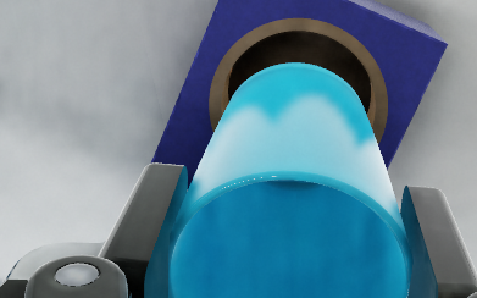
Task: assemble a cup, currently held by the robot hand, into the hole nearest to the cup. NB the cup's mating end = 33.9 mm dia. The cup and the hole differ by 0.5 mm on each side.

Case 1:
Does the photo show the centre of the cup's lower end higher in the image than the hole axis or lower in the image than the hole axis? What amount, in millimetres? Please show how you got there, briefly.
Leading end at (295, 125), hole at (298, 107)
Gap along the axis ≈ 7.9 mm
Pushed straight in, it lands at (296, 116)
Its miss has a component of 9.7 px toward the bottom of the picture
Scale that way ≈ 4.29 px/mm
Offset = 9.7 / 4.29 = 2.3 mm
So: Lower, 2.3 mm
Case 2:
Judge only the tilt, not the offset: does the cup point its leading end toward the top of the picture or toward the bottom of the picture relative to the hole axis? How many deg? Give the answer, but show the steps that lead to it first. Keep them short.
Leading end at (295, 125)
50 mm back along its center line: (288, 269)
If it were straight, that would be at (288, 207)
The difference has a component of 65.6 px toward the bottom of the picture
At about 5.9 px/mm, that's 65.6 / 5.9 = 11.1 mm
Its rear end leans asin(11.1 / 50) = 13° that way, so its leading end points toward the top of the picture
So: Up, 13°
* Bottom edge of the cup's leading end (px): (295, 186)
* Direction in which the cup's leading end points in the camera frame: [0.04, -0.41, 0.91]
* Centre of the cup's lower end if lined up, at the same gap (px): (297, 115)
